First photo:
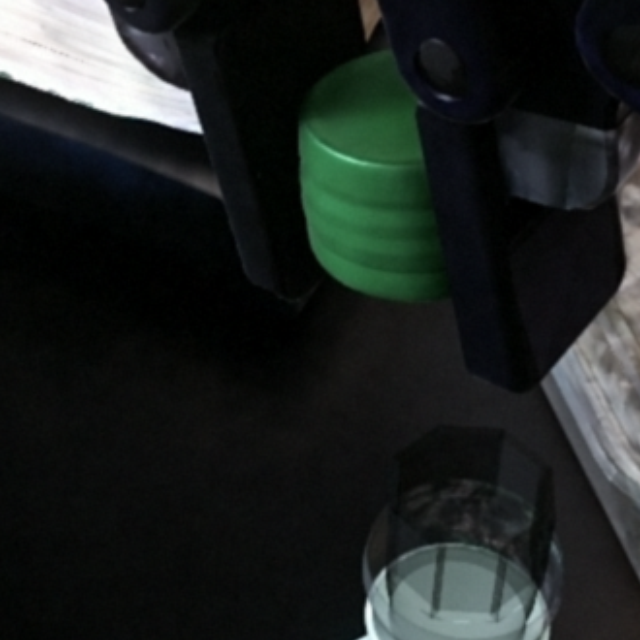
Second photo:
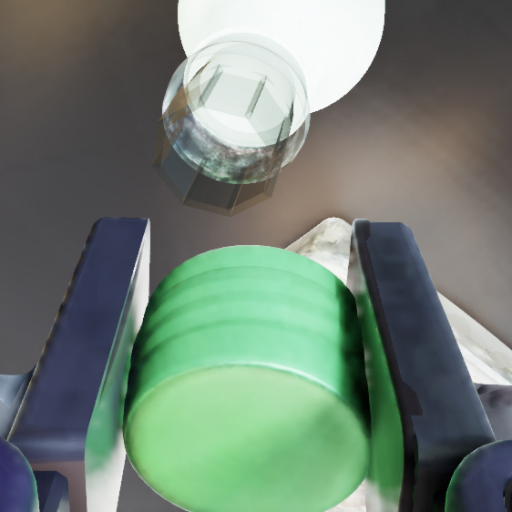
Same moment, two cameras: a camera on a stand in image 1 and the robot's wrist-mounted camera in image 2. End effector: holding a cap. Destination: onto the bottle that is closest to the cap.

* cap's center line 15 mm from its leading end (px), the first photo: (415, 121)
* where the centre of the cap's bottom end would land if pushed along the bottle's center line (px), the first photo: (409, 424)
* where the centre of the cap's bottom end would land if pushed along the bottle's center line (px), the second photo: (290, 186)
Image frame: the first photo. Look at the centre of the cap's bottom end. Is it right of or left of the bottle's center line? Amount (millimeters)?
left, 8.4 mm
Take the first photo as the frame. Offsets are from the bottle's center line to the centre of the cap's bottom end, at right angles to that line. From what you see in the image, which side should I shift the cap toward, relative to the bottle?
The right
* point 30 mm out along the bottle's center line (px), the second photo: (160, 283)
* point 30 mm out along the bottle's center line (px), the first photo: (493, 308)
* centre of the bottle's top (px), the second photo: (215, 160)
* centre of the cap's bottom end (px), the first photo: (422, 235)
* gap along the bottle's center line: 31.7 mm
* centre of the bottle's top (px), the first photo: (472, 486)
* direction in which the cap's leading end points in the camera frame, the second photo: [0.06, -0.50, 0.86]
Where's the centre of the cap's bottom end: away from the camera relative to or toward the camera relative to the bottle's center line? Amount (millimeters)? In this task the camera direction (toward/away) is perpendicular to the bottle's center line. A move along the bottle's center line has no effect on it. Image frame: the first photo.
away, 9.0 mm
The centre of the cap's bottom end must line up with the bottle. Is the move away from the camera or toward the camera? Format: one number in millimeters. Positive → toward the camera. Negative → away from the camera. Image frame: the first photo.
9.0
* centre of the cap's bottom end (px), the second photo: (254, 326)
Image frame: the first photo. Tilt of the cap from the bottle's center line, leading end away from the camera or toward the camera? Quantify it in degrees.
toward, 4°
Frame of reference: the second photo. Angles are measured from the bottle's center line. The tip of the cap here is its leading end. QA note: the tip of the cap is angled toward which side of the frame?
Left
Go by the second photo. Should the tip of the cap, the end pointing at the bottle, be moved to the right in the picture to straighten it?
Yes
